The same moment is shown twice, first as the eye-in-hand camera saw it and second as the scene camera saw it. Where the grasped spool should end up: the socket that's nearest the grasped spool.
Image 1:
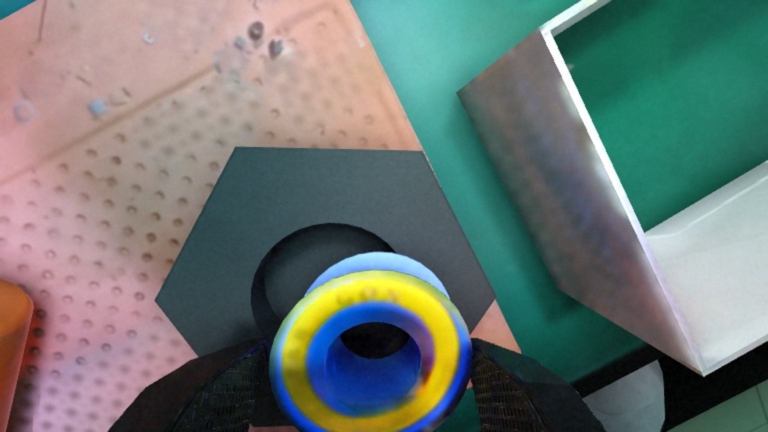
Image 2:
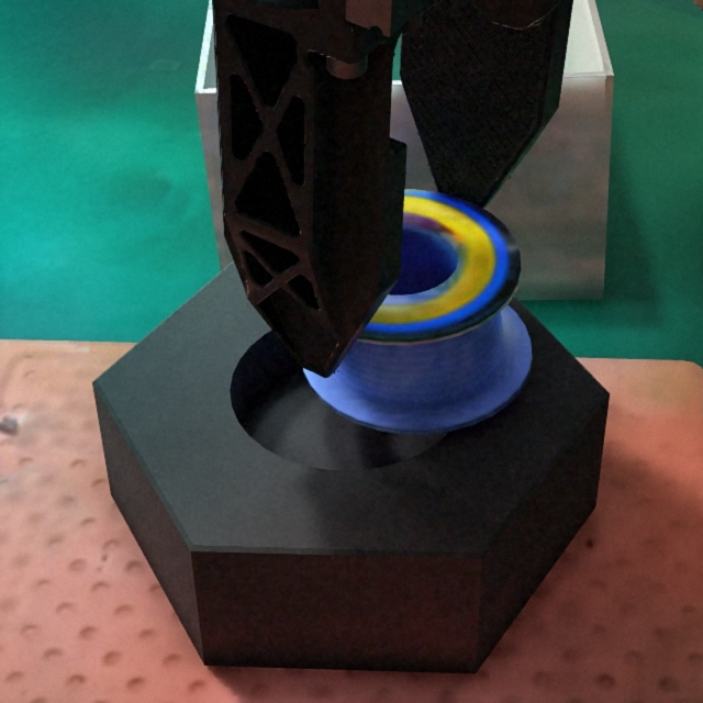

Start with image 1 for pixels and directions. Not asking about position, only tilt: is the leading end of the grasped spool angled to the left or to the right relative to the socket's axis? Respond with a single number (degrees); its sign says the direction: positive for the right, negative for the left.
0.4
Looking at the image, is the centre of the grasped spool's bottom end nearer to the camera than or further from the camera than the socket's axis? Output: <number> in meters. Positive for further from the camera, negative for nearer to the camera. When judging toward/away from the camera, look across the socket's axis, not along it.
0.0067
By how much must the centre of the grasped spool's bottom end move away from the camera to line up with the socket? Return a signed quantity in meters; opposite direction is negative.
-0.0067
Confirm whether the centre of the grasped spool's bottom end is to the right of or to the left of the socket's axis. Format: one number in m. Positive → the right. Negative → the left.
0.0124
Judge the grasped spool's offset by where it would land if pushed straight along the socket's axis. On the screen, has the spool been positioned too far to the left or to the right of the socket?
It has been positioned too far to the right.
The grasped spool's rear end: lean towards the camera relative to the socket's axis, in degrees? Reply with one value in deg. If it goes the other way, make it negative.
1.1
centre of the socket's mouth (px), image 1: (332, 299)
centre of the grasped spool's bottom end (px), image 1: (375, 324)
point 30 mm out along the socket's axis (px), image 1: (319, 369)
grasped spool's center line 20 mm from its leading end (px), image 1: (379, 370)
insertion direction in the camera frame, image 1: [-0.07, -0.20, 0.98]
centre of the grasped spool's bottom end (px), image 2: (416, 354)
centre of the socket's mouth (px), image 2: (348, 385)
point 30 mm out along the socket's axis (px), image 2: (345, 252)
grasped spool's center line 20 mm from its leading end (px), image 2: (415, 267)
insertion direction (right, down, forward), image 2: [0.02, 0.77, 0.64]
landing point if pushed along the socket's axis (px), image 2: (416, 361)
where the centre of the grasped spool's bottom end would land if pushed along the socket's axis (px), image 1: (375, 321)
